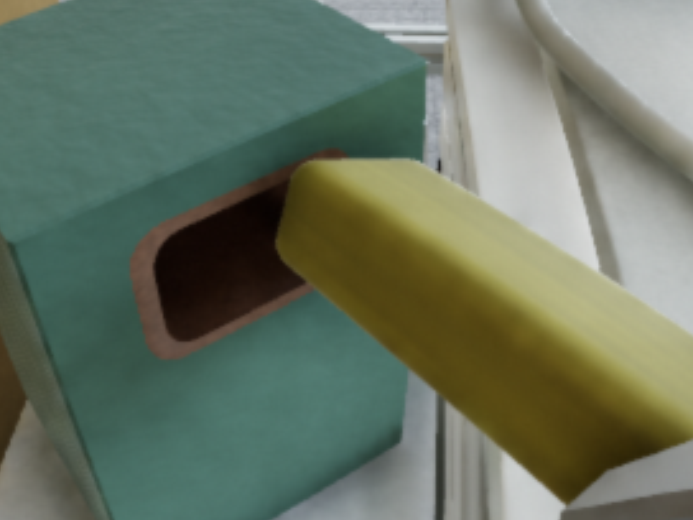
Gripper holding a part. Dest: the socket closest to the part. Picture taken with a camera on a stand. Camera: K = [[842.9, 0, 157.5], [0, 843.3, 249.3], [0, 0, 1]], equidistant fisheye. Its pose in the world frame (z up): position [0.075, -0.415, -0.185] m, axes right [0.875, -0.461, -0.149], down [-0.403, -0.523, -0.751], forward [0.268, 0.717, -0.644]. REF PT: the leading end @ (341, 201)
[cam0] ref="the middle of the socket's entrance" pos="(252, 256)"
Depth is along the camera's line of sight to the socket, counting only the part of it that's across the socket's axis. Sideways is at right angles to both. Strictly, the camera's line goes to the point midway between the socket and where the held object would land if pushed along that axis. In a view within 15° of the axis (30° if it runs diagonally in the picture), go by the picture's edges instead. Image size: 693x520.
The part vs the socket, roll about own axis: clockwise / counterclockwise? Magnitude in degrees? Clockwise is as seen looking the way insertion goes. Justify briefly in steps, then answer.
Across its leading end, its midline runs from (329, 246) to (353, 154)
Matched to the socket, that would run from (344, 242) to (337, 158)
So it's rolled about 23° clockwise
Answer: clockwise, 23 deg
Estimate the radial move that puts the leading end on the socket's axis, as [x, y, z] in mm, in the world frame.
[-10.8, 0.0, -3.6]
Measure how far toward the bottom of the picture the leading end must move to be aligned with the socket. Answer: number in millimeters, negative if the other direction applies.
11.0
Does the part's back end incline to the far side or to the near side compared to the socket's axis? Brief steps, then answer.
If it were straight, the part would be seen about 51° from end-on
It's seen about 47° from end-on
Its back end leans 51 - 47 = 4° to the near side, so its leading end points to the far side
Answer: near side
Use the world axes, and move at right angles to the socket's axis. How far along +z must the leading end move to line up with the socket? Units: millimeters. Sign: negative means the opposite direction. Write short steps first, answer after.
Move toward the bottom of the picture ≈ 11.0 mm, along [-0.84, 0.00, -0.55]
Move to the far side ≈ -2.8 mm, along [0.55, 0.00, -0.84]
z: 11.0 × -0.55 + -2.8 × -0.84 = -3.7 mm
Answer: -3.7
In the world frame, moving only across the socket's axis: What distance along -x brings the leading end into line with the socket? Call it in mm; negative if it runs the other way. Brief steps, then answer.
Move toward the bottom of the picture ≈ 11.0 mm, along [-0.84, 0.00, -0.55]
Move to the far side ≈ -2.8 mm, along [0.55, 0.00, -0.84]
x: 11.0 × -0.84 + -2.8 × 0.55 = -10.8 mm
Answer: 10.8
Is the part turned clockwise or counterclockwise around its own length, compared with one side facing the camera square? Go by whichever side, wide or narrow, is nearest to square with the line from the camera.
counterclockwise
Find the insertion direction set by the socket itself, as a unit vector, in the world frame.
[0.00, 1.00, 0.00]
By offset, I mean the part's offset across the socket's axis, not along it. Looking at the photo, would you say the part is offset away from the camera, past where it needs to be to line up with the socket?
Yes
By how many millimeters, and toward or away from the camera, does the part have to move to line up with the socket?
2.8 mm toward the camera.
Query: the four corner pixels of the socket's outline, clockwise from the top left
(147, 244), (334, 158), (337, 267), (170, 352)
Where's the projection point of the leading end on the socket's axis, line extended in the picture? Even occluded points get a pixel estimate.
(261, 266)
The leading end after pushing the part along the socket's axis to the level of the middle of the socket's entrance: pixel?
(330, 192)
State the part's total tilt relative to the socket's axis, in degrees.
5 deg
